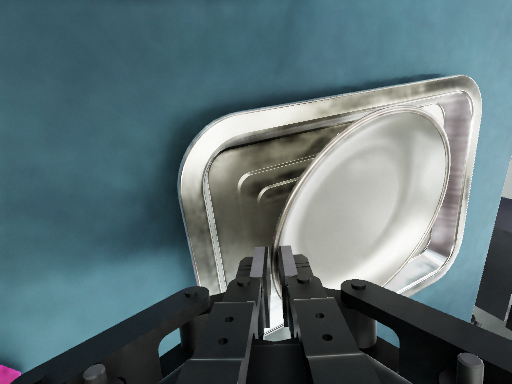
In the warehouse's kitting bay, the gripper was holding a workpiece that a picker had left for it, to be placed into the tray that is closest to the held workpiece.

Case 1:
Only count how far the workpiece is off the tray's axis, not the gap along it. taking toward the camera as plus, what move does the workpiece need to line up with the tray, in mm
-31.6 mm
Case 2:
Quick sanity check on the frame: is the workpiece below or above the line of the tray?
Above
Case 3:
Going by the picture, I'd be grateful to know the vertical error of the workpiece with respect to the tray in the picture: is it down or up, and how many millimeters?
Up, 3.3 mm
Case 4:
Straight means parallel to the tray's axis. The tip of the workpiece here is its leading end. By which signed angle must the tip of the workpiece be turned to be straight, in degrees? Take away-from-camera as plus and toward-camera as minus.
+5°
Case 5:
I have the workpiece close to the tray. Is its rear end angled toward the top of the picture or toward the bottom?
Bottom
